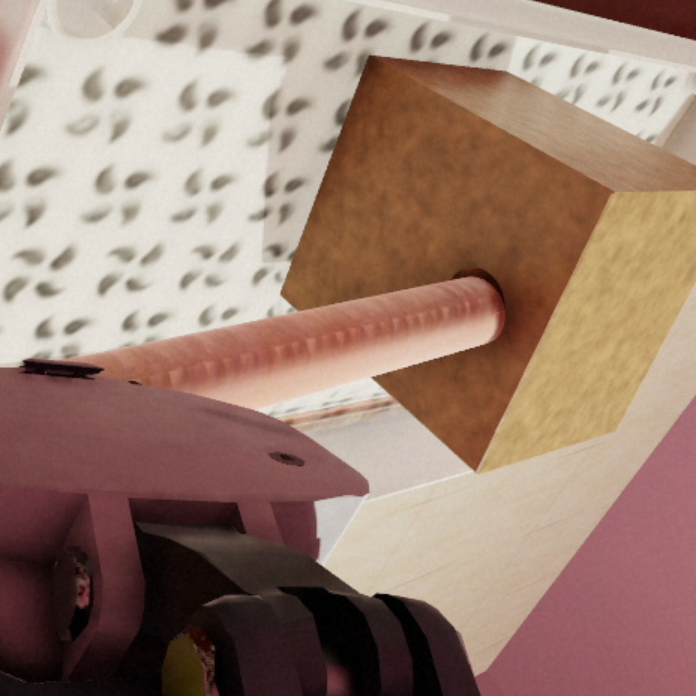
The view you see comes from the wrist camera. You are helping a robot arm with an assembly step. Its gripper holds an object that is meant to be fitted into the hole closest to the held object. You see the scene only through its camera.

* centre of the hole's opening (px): [474, 302]
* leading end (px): [475, 310]
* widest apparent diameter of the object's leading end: 69 px
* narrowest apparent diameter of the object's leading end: 56 px
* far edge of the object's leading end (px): [447, 314]
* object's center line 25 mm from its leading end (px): [407, 326]
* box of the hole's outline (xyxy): [445, 267, 504, 338]
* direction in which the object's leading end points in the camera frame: [0.75, -0.02, 0.66]
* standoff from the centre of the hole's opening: 3 mm
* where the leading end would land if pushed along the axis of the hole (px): [482, 309]
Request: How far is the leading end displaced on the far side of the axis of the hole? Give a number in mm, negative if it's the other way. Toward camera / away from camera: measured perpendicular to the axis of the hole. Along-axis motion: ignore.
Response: -2
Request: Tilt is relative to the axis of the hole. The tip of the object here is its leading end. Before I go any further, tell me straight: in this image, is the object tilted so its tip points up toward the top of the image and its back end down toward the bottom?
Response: Yes
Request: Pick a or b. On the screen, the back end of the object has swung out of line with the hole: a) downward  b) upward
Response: a
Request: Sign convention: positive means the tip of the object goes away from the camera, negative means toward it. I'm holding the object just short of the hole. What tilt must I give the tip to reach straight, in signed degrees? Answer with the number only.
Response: -2
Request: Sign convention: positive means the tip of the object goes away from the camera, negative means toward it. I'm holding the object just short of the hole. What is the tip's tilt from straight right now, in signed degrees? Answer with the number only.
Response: 2
